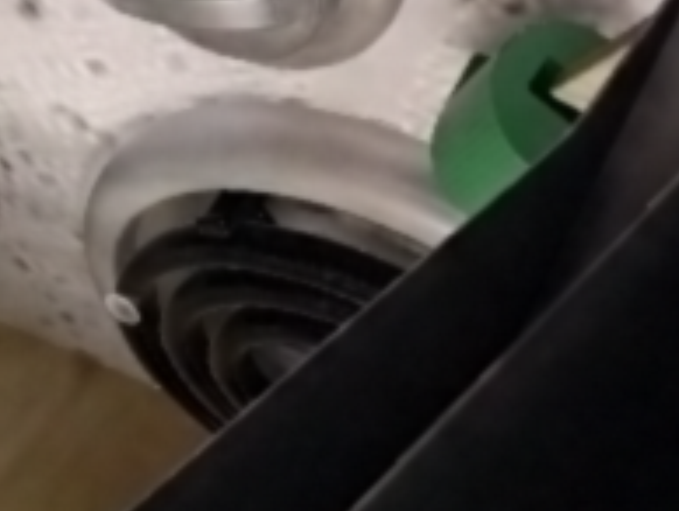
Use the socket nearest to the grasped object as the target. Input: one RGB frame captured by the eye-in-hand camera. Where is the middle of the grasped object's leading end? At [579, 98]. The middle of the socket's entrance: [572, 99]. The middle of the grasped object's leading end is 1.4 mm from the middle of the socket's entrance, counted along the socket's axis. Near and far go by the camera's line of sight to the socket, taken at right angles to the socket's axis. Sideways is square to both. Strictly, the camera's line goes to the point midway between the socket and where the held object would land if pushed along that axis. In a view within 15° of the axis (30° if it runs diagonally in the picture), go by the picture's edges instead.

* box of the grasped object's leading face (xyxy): [548, 73, 609, 122]
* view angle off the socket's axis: 32°
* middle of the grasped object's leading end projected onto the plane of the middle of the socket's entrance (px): [574, 101]
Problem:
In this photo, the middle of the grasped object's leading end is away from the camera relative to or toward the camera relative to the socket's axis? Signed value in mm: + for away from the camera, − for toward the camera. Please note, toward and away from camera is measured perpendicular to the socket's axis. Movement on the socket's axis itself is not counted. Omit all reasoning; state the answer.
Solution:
0
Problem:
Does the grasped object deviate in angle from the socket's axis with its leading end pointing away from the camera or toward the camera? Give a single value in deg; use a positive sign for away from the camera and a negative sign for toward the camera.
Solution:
8
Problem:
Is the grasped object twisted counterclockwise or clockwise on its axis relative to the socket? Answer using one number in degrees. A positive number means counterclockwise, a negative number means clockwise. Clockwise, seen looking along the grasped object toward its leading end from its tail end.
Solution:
10
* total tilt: 8°
